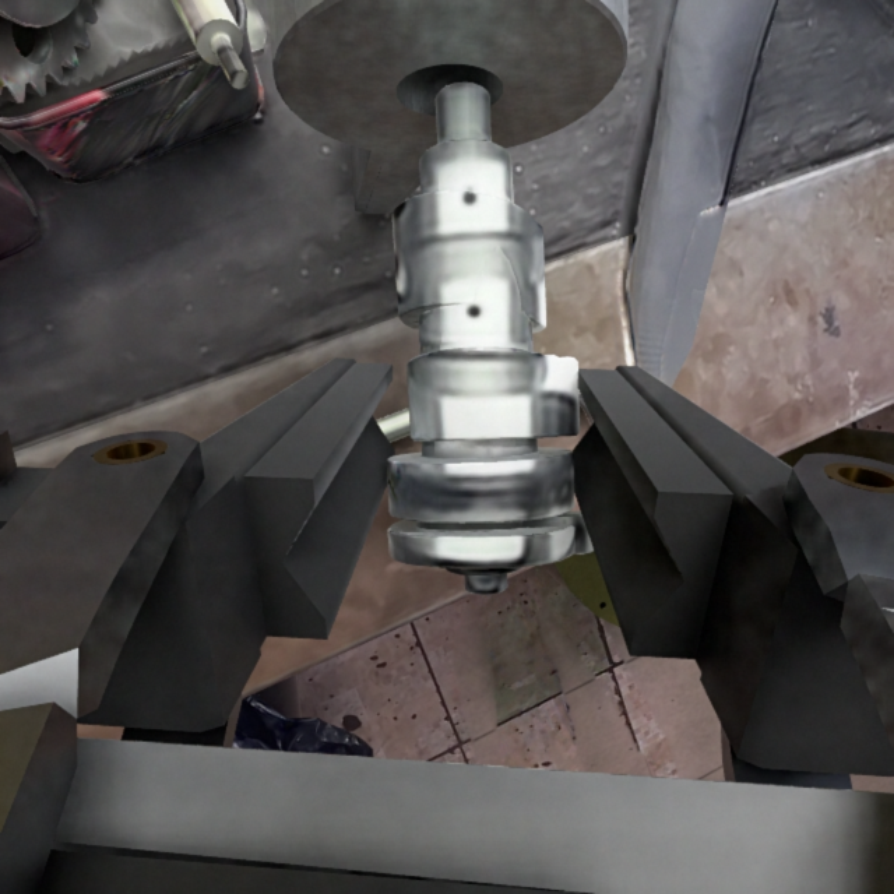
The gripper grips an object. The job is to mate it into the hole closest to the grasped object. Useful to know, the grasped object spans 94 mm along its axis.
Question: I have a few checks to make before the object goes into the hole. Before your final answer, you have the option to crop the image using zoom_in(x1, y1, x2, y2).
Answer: zoom_in(200, 0, 730, 530)
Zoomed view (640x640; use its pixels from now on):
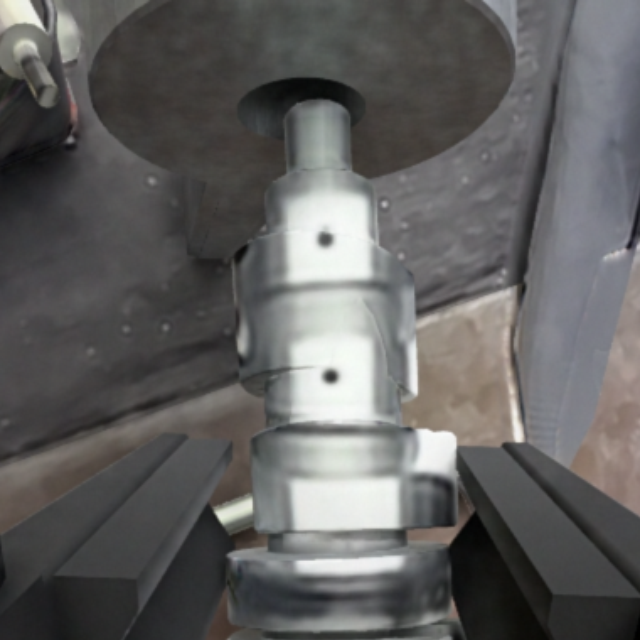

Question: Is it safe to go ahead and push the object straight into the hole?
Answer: Not yet. Tilt the object's rear end 4.4 degrees farther from the camera, pivoting on its leading end. Move the object 2 mm left. Then slide it straight in.

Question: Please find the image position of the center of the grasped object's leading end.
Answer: (316, 116)

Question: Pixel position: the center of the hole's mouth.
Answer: (301, 112)

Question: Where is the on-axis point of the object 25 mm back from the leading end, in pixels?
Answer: (323, 285)

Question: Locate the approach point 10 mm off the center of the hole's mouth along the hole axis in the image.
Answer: (304, 182)

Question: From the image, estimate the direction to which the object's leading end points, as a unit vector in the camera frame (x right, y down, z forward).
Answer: [-0.04, -1.00, -0.07]

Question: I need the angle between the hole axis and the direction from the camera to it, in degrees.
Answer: 65.3

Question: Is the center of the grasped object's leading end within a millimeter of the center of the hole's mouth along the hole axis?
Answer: yes

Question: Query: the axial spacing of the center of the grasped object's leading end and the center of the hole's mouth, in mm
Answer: 0

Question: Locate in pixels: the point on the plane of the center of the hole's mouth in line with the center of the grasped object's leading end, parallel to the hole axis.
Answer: (316, 113)
